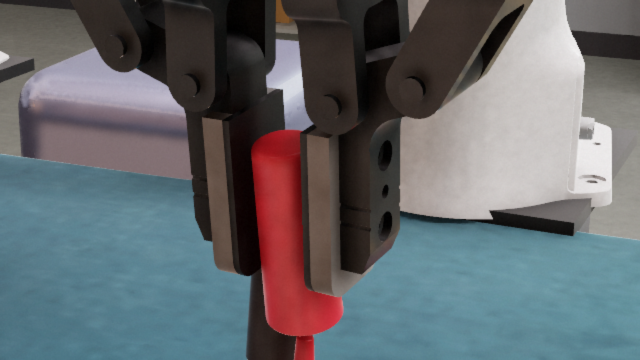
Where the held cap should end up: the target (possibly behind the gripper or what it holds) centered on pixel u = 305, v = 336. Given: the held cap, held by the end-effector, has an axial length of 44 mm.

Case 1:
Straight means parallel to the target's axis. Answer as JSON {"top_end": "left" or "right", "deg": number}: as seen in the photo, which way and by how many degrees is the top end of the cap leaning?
{"top_end": "left", "deg": 6}

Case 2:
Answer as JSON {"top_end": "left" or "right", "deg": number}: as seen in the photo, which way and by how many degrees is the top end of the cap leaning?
{"top_end": "left", "deg": 6}

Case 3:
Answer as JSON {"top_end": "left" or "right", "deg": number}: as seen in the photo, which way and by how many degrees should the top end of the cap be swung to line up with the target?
{"top_end": "right", "deg": 6}

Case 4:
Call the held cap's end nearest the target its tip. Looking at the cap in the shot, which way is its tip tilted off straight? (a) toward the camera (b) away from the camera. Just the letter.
b
